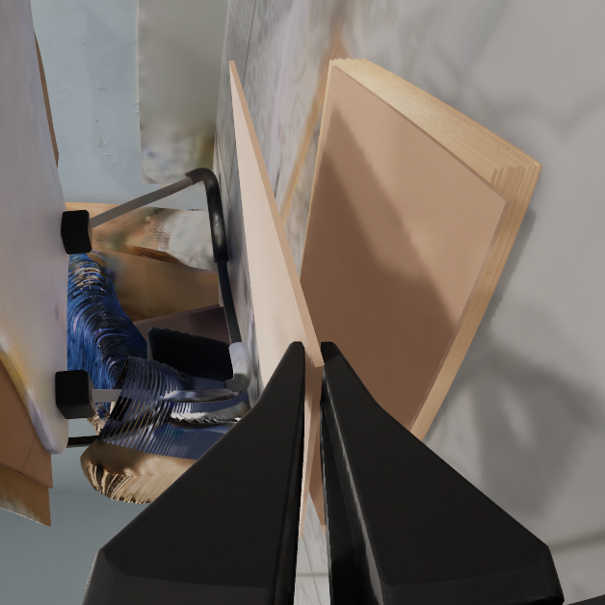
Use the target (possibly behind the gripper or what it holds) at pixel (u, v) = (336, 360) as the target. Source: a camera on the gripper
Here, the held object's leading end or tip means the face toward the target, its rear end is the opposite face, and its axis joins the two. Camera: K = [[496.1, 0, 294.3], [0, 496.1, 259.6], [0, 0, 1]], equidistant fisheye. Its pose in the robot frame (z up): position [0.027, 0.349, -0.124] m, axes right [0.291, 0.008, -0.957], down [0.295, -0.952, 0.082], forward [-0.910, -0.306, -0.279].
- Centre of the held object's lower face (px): (275, 372)
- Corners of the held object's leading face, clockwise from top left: (233, 53), (324, 365), (302, 538), (263, 373)
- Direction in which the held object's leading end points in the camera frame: [0.98, -0.17, 0.14]
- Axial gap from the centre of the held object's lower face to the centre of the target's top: 3.22 cm
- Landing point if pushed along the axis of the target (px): (336, 363)
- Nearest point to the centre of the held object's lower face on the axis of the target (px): (275, 369)
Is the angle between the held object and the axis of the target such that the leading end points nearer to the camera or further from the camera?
Nearer
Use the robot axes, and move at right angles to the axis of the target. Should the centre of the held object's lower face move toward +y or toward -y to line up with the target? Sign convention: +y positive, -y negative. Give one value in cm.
0.15
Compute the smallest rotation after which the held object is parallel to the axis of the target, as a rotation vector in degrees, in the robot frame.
[-7, 6, 0]
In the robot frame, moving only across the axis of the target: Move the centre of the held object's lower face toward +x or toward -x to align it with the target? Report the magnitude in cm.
+x, 0.01 cm
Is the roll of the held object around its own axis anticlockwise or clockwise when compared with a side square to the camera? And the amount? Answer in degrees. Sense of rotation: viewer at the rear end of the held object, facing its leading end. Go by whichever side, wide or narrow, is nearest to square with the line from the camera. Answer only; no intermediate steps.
Anticlockwise, 26°
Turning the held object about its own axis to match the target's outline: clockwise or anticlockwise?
Anticlockwise
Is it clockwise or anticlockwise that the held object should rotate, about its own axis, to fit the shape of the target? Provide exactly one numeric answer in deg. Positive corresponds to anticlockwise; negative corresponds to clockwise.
12
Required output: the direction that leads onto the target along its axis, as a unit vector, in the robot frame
[0.00, 0.00, -1.00]
